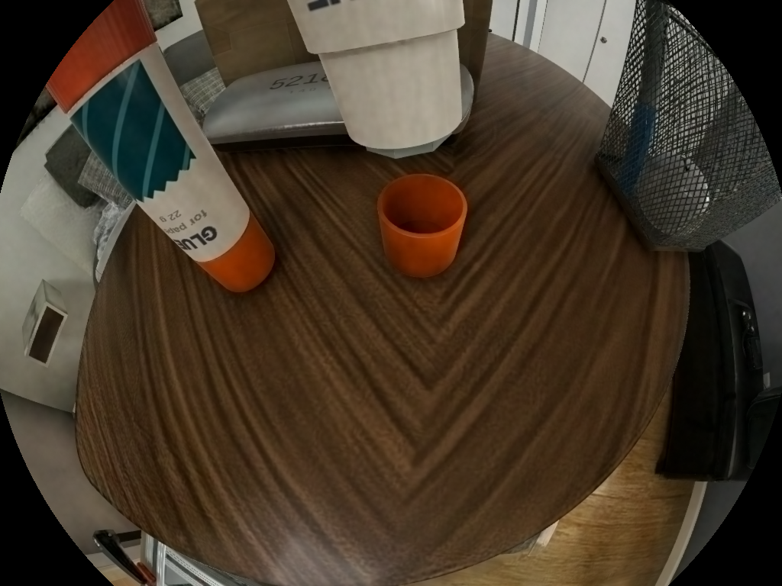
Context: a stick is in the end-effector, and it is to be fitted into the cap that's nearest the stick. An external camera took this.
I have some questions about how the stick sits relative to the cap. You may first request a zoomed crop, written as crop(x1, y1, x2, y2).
crop(280, 0, 630, 350)
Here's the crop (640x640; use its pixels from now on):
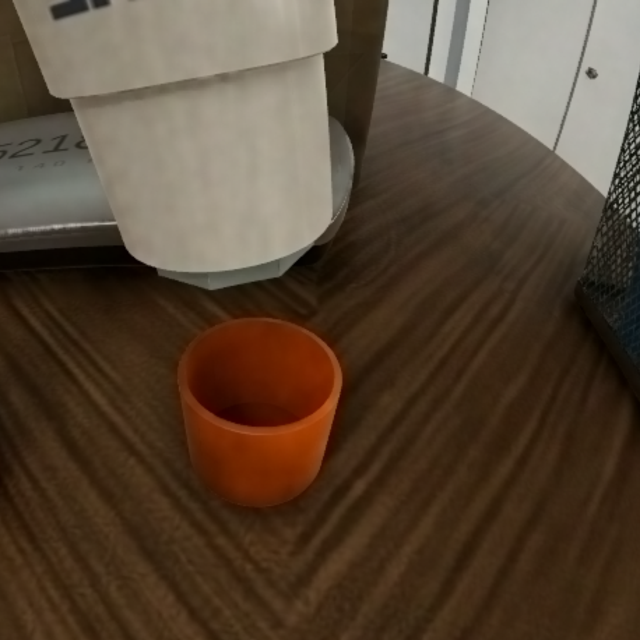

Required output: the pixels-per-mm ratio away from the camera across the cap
4.4

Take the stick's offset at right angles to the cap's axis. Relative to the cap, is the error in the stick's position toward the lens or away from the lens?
Toward the lens

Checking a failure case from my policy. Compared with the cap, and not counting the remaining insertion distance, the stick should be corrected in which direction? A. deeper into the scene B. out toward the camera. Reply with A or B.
A

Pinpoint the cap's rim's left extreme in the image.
(185, 367)

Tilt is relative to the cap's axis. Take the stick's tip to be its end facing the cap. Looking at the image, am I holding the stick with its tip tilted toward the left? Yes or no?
No

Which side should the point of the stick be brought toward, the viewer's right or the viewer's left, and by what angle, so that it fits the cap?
The viewer's left, 8°

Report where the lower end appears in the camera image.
(231, 241)

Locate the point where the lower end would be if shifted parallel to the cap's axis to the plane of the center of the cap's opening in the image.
(233, 390)

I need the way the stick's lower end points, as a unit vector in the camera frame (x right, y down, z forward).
[0.19, 0.42, 0.89]

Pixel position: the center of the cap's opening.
(260, 368)

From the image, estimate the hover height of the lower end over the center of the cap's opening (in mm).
27 mm
